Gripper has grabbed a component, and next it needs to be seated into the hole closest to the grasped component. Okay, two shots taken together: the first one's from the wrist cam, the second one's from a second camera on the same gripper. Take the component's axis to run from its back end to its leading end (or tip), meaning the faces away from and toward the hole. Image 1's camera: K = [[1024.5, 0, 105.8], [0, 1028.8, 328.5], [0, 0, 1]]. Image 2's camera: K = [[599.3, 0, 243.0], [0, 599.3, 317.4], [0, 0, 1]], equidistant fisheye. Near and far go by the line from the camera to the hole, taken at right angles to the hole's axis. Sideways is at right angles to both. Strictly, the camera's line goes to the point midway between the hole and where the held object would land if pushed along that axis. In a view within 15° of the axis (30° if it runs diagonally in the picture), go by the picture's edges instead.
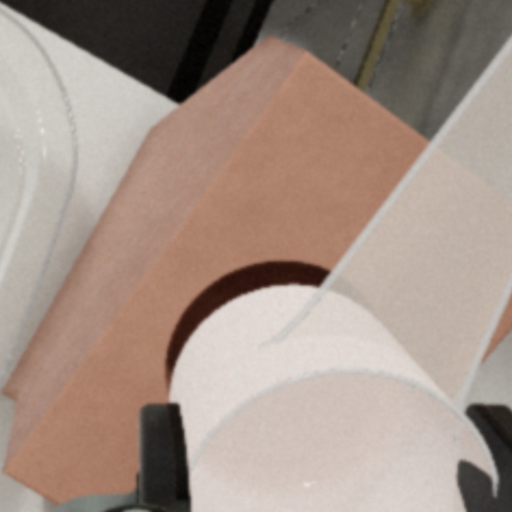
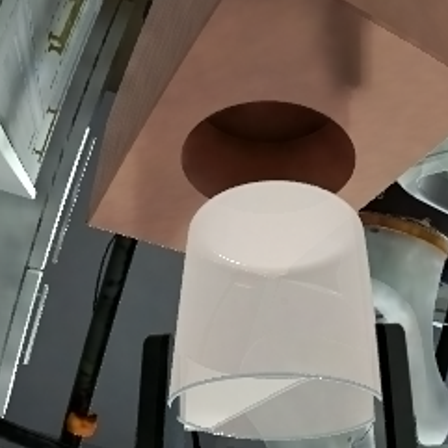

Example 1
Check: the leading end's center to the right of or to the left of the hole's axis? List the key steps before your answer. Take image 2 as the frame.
Leading end at (276, 229), hole at (268, 163)
Gap along the axis ≈ 19.5 mm
Pushed straight in, it lands at (275, 170)
Its miss has a component of 7.5 px to the right
Scale that way ≈ 3.71 px/mm
Offset = 7.5 / 3.71 = 2.0 mm
Final answer: right

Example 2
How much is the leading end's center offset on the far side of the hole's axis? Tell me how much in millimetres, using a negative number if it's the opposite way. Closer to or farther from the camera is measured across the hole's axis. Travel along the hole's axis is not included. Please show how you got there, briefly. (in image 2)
Image 2: leading end at (276, 229), hole at (268, 163)
Image 1: leading end at (283, 390), hole at (276, 368)
Let g be the gap along the axis, d the offset away from image 2's camera, and s the offset to the right in image 2
s ≈ 2.0 mm
In image 2 it looks 16.8 mm out along the axis: 0.76 g + 0.65 d - 0.01 s = 16.8
In image 1 it looks 4.5 mm out along the axis: 0.4 g - 0.81 d - 0.43 s = 4.5
Solving: g = 19.5 mm, d = 3.0 mm
Final answer: 3.0

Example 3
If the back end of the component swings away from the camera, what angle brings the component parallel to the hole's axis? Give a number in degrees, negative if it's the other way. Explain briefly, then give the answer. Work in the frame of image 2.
Leading end at (276, 229)
30 mm back along its center line: (276, 337)
If it were straight, that would be at (276, 338)
The difference has a component of 0.2 px nearer to the camera
At about 1.74 px/mm, that's 0.2 / 1.74 = 0.1 mm
Its back end leans asin(0.1 / 30) = 0° that way
Final answer: 0
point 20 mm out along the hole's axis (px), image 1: (293, 407)
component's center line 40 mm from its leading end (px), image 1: (326, 493)
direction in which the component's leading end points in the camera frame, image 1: [0.00, -0.34, 0.94]
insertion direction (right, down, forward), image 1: [0.00, -0.33, 0.94]
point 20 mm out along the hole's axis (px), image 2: (268, 224)
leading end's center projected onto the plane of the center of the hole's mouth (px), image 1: (268, 354)

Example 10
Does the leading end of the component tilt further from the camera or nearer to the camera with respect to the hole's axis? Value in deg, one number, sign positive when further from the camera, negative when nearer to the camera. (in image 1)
0
